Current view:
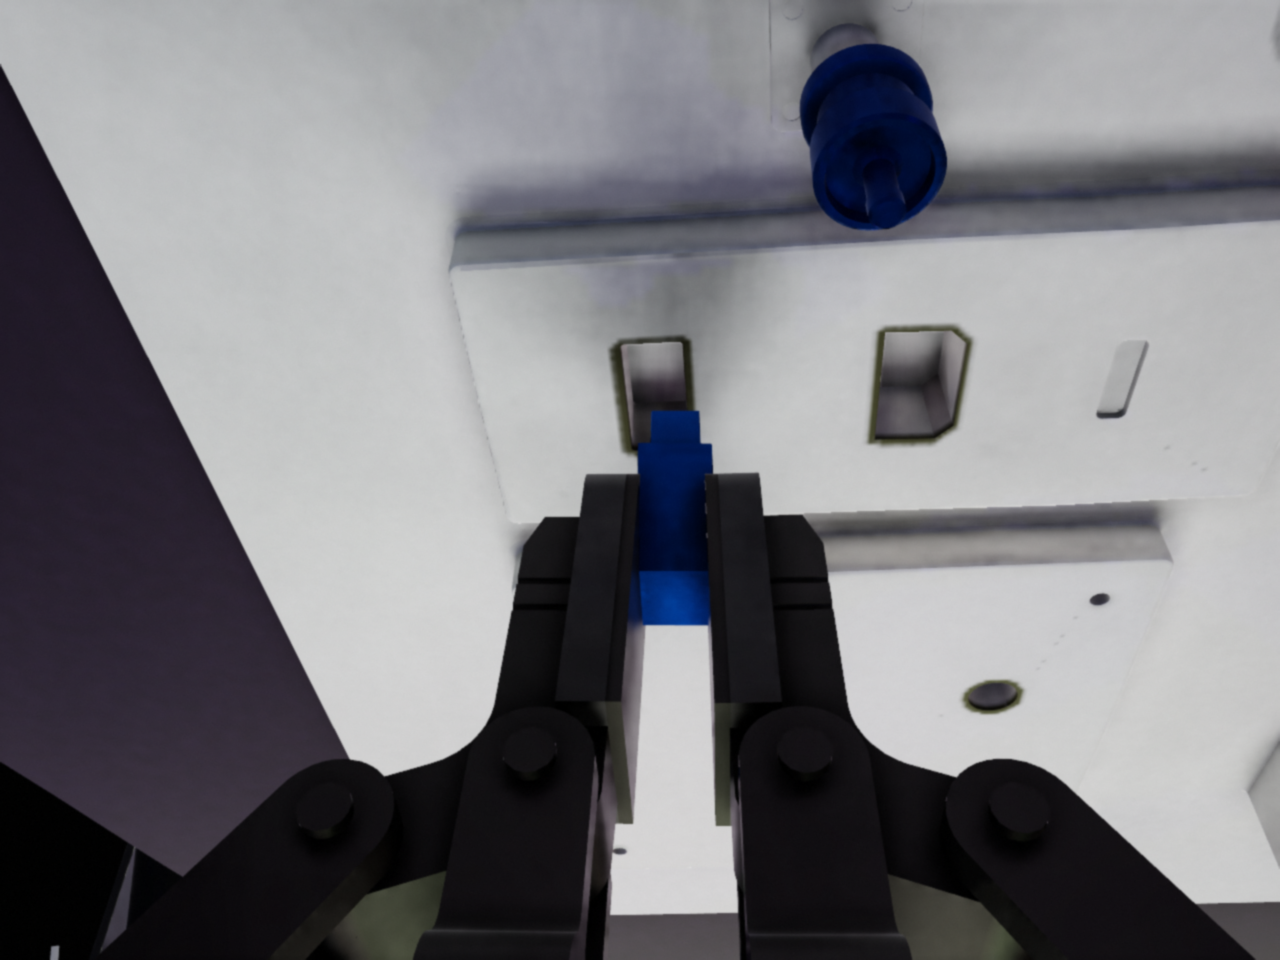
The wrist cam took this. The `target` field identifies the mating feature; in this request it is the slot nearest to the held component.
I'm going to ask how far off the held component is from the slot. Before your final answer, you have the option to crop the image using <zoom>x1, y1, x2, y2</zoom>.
<zoom>410, 280, 850, 720</zoom>
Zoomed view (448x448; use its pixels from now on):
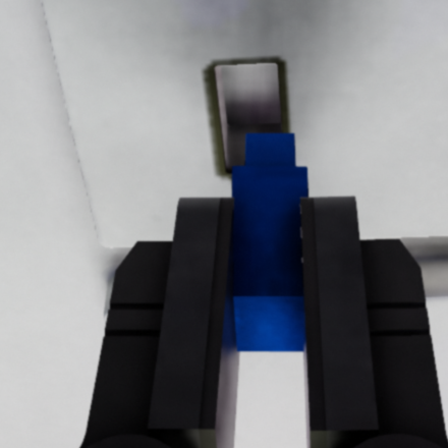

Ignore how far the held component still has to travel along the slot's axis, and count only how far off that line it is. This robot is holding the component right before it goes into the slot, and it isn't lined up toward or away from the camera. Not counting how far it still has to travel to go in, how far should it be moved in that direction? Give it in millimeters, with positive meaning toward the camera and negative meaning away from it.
+3 mm

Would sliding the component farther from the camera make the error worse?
Yes

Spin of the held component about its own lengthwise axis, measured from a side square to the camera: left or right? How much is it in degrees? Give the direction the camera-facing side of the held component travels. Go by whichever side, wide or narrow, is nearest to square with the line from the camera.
left, 2.1°

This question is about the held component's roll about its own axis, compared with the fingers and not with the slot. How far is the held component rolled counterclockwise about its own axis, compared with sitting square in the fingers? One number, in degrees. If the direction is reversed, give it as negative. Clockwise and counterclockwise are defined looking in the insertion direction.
0.7

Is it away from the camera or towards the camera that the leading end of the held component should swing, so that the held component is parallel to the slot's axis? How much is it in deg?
towards, 5.5°

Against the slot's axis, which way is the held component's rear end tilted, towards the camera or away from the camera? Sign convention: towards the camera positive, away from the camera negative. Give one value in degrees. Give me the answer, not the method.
5.5

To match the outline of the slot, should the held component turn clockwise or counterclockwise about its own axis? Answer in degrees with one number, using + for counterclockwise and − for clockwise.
0.9
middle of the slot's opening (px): (250, 121)
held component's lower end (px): (272, 185)
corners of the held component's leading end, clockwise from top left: (245, 133), (294, 131), (298, 233), (252, 234)
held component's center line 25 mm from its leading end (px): (273, 318)
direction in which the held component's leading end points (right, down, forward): [0.02, -0.65, 0.76]
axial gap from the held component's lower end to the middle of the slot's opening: 10 mm
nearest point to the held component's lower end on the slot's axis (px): (250, 169)
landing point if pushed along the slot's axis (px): (271, 136)
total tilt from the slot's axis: 5.6°
